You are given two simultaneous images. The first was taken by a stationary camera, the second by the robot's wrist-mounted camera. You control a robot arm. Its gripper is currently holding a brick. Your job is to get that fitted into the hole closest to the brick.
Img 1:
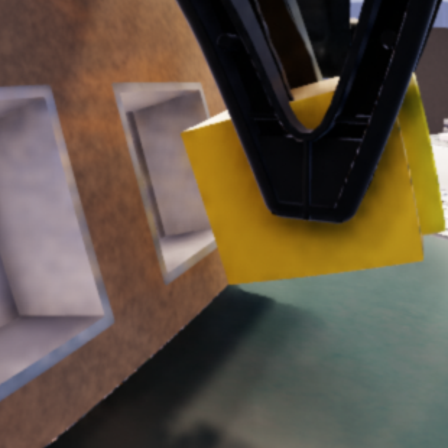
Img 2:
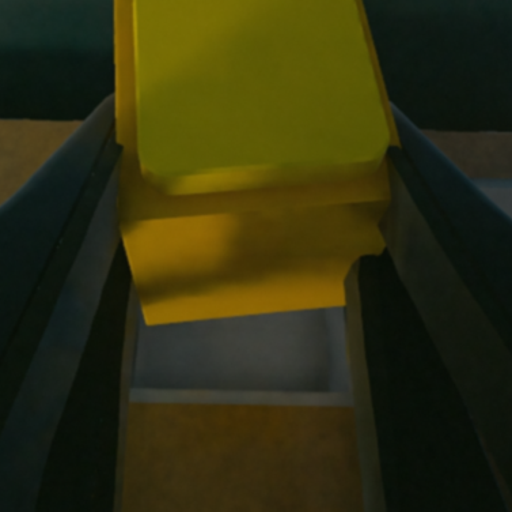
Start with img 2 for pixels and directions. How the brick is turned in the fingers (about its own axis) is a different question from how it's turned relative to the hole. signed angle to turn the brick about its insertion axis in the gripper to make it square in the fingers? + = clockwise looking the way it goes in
+7°
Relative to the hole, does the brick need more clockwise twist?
Yes.
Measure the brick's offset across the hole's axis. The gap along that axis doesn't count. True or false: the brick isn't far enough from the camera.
False
